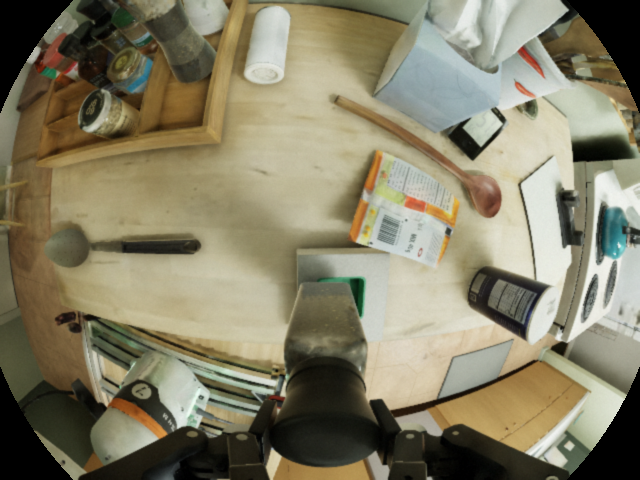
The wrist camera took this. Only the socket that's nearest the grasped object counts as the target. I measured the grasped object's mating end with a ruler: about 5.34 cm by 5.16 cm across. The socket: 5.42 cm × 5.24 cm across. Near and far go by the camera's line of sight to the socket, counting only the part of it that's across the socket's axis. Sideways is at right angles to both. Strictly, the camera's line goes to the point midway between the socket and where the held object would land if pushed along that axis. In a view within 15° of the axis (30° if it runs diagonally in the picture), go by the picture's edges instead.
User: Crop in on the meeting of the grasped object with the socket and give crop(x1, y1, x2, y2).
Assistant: crop(240, 220, 460, 440)
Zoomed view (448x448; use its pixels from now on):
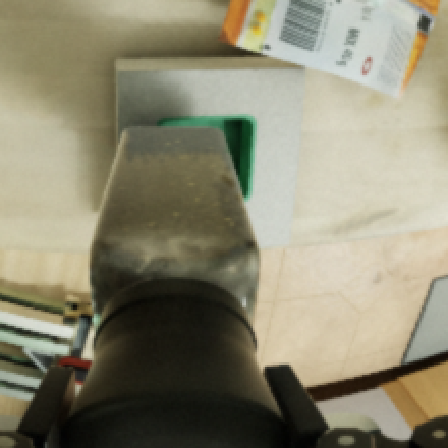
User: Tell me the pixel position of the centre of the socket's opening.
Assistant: (205, 163)
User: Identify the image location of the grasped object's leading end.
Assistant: (172, 170)
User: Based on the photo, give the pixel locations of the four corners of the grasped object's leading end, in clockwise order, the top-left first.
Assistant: (122, 125), (223, 126), (219, 211), (124, 210)
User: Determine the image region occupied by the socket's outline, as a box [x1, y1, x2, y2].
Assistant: [158, 117, 253, 205]
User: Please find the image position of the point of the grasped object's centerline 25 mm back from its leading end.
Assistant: (172, 191)
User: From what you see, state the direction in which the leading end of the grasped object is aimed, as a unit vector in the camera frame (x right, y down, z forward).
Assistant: [0.02, -0.15, 0.99]
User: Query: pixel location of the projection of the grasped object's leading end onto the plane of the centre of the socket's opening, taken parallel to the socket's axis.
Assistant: (168, 158)
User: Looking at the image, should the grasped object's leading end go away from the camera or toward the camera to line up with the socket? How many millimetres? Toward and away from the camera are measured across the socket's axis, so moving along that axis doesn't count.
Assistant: 12 mm away
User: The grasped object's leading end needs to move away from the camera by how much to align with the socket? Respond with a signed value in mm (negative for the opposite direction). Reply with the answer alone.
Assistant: 12
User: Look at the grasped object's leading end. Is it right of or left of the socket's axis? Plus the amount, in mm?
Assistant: 18 mm left
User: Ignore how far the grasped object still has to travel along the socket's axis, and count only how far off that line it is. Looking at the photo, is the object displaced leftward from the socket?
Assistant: Yes
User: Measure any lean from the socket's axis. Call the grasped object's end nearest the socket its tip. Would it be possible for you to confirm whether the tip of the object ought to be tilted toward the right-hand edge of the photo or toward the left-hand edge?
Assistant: It ought to be tilted toward the left-hand edge.
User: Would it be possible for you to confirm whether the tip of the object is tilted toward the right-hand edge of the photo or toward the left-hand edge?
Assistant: It is tilted toward the right-hand edge.
